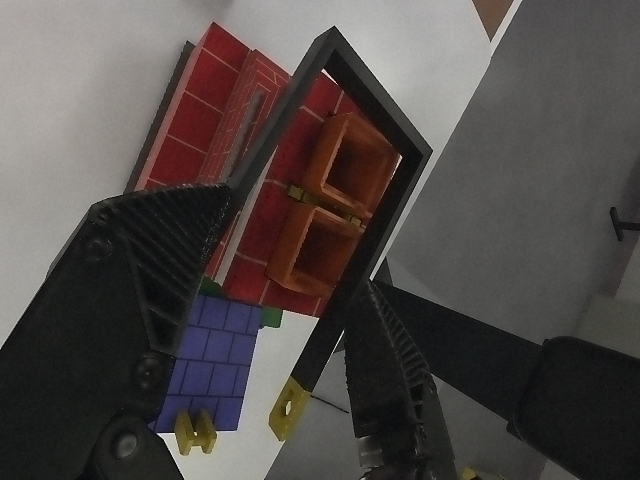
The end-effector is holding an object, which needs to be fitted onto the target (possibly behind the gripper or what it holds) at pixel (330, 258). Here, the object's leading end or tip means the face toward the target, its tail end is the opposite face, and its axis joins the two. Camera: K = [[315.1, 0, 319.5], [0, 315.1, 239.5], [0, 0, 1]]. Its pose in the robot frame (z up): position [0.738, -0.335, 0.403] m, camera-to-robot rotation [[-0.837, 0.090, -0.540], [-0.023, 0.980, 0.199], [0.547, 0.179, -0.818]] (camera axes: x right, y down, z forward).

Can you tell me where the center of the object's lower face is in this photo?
(292, 244)
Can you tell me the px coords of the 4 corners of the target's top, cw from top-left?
(313, 202), (373, 232), (345, 305), (280, 287)
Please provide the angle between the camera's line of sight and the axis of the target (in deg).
38
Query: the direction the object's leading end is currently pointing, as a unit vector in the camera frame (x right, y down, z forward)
[-0.55, -0.16, 0.82]
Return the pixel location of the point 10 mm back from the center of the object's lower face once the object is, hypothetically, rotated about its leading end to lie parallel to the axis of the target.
(303, 249)
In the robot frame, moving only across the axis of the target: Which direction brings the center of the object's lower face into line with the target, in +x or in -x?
-x
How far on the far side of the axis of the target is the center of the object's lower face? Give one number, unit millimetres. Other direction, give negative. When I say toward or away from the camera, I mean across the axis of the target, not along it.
-27.2
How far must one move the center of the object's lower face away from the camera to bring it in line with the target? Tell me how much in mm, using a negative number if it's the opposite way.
+27.2
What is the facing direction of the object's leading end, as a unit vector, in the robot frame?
[0.00, 0.02, -1.00]
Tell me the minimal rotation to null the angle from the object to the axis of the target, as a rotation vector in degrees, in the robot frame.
[-1, 0, 0]
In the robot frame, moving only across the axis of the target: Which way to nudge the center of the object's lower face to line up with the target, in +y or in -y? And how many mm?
10.6 mm +y
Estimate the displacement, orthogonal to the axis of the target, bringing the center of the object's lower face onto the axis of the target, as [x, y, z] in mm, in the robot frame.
[-25.0, 10.6, 0.0]
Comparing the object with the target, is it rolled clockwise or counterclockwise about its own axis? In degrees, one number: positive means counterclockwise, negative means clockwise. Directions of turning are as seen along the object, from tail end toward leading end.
-9
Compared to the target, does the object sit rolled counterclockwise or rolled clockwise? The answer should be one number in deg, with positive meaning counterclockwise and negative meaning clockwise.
-9
